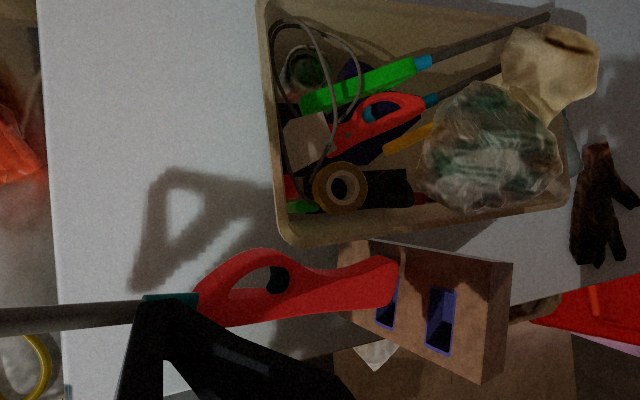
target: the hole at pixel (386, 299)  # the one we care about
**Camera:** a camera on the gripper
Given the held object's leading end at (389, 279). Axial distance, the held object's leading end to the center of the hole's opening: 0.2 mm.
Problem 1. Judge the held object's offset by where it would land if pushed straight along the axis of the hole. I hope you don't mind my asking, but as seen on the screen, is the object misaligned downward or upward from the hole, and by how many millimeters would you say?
Upward, 14.5 mm
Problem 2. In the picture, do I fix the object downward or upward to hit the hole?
Fix it downward in the picture.
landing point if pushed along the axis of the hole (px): (389, 279)
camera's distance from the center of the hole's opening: 24.0 cm
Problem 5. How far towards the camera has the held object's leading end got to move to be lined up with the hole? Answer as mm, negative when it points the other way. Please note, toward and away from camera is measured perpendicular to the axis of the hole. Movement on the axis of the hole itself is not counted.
-5.4
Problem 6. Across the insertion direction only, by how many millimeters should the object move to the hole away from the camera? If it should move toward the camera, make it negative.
+5.4 mm
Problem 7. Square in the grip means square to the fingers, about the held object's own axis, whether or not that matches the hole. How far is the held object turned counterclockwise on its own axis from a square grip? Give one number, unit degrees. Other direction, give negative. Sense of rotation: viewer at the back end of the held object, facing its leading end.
18
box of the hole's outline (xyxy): [375, 273, 398, 328]
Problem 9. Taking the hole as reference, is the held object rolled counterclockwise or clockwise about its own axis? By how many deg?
clockwise, 7°
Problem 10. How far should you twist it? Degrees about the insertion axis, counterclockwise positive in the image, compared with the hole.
+7
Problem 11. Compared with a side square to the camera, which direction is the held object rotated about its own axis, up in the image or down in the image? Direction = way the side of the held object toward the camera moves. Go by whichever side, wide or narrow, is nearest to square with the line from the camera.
down
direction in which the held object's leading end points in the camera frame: [0.76, 0.14, 0.64]
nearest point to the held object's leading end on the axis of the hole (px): (386, 299)
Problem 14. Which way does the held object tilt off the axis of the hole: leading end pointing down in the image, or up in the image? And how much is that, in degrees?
up, 1°
